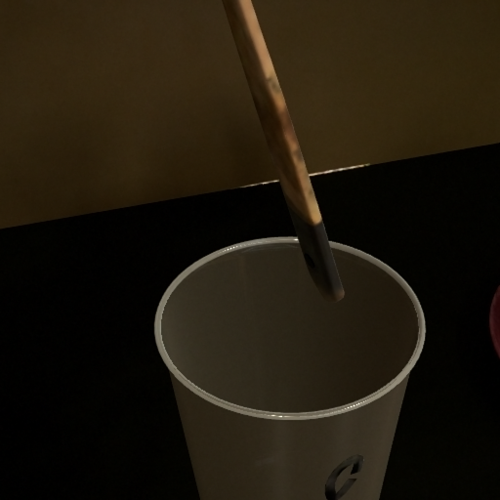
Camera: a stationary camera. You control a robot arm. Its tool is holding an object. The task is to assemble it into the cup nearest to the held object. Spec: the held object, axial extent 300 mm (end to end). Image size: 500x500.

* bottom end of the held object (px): [331, 295]
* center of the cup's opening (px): [289, 316]
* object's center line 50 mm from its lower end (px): [302, 199]
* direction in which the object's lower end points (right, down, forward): [0.25, 0.67, 0.70]

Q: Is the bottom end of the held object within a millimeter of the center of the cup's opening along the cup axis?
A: yes
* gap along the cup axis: 0.8 mm
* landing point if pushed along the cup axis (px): [331, 296]
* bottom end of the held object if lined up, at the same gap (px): [289, 314]

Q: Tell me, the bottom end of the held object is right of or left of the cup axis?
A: right

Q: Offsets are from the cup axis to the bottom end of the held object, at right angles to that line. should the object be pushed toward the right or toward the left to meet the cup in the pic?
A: toward the left

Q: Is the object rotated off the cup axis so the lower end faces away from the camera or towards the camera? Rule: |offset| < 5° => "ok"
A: away

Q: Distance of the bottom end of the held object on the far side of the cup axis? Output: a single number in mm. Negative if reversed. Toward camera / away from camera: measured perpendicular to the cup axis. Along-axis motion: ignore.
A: +11.5

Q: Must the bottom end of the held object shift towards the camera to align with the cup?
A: yes
